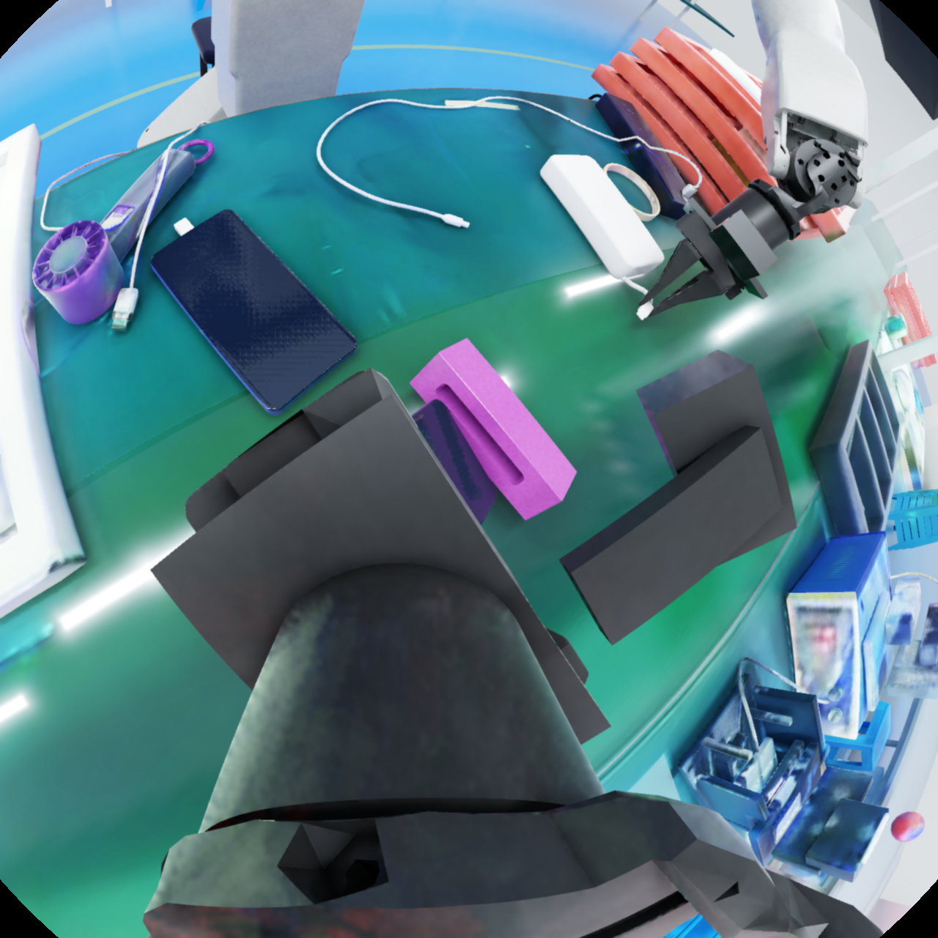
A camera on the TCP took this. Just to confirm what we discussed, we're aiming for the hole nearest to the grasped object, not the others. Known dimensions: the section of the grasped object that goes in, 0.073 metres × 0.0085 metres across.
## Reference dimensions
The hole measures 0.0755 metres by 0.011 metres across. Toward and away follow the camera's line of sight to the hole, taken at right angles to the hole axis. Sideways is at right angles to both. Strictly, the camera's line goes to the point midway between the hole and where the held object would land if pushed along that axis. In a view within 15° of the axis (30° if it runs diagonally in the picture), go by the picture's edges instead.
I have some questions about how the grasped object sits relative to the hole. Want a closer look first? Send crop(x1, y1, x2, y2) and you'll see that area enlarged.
crop(400, 380, 600, 580)
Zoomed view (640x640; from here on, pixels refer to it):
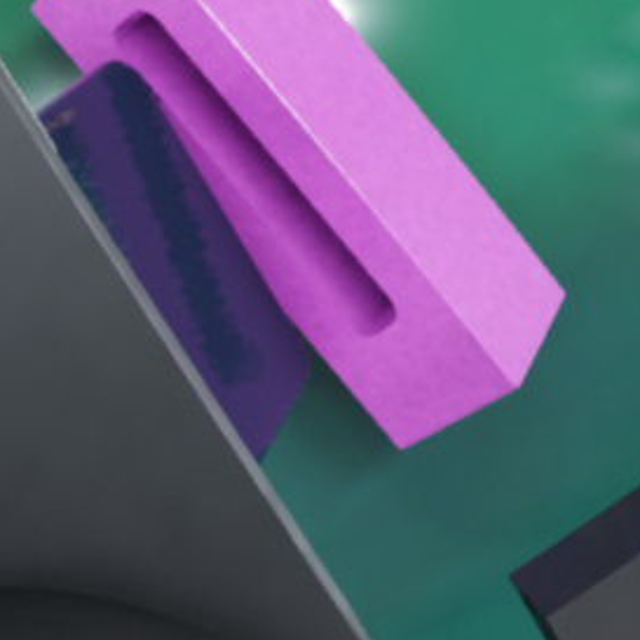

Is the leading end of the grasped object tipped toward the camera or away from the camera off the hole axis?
Away

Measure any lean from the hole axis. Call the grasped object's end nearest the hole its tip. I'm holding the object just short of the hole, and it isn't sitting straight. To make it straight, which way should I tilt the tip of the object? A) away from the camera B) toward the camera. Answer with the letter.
B

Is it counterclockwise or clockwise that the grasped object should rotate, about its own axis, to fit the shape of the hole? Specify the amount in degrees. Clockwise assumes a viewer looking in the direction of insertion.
12 degrees counterclockwise

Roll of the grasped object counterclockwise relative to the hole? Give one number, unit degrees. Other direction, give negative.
-12

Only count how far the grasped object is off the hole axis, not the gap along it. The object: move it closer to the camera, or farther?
Closer

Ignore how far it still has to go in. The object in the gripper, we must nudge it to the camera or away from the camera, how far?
To the camera, 14.1 mm.
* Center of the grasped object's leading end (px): [211, 219]
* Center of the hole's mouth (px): [256, 175]
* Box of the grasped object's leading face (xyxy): [103, 58, 315, 370]
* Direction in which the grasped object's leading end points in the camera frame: [0.35, -0.44, 0.83]
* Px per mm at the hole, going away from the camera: 4.4
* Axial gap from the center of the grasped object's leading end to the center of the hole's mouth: 1.1 mm
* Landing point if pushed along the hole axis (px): [214, 216]
